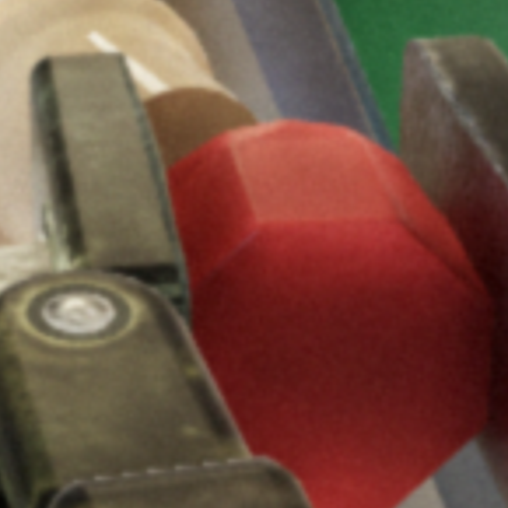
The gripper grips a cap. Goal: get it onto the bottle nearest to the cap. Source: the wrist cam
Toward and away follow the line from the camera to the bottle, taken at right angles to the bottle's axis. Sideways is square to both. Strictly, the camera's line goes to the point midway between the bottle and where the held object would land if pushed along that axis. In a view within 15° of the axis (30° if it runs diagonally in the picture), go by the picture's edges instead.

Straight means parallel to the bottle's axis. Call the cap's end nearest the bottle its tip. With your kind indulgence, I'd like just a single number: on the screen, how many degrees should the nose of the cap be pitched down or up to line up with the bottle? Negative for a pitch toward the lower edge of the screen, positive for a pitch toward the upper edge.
-17.6°
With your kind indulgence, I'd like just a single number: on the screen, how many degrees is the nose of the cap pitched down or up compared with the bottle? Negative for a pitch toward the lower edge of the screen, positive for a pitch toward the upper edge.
+17.6°
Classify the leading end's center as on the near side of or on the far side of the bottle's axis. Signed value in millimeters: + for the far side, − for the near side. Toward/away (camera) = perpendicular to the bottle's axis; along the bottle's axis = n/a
0.3
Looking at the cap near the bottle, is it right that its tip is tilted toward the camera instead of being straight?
No
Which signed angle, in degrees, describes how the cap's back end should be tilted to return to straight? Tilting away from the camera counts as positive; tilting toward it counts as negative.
+10.3°
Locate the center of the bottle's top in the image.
(180, 194)
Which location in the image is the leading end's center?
(281, 267)
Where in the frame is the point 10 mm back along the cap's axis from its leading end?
(309, 339)
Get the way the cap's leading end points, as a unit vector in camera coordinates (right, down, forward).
[-0.11, -0.32, 0.94]
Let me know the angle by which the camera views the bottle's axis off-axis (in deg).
33.0
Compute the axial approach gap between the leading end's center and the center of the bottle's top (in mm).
16.2
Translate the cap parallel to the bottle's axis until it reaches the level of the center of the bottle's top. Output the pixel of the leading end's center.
(179, 200)
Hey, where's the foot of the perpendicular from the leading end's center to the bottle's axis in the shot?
(282, 260)
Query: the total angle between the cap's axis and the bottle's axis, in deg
20.3
